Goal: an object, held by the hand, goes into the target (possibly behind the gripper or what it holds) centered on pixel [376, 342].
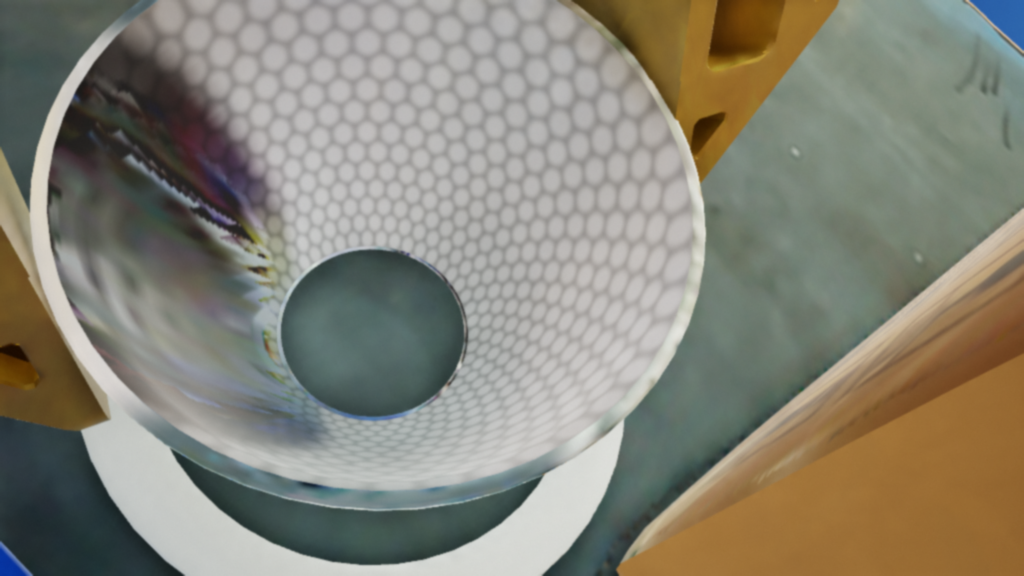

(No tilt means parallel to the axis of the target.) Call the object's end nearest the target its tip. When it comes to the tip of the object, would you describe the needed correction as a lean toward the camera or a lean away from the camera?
Toward
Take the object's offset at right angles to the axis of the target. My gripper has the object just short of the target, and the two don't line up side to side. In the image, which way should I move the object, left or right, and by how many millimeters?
Right, 1.2 mm
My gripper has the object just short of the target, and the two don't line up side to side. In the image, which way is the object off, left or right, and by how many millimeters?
Left, 1.2 mm
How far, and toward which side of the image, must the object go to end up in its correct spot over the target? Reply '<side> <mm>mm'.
right 1.2mm
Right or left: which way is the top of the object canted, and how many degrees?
Left, 6.5 degrees
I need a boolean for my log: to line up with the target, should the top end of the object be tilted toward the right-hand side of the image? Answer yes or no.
yes
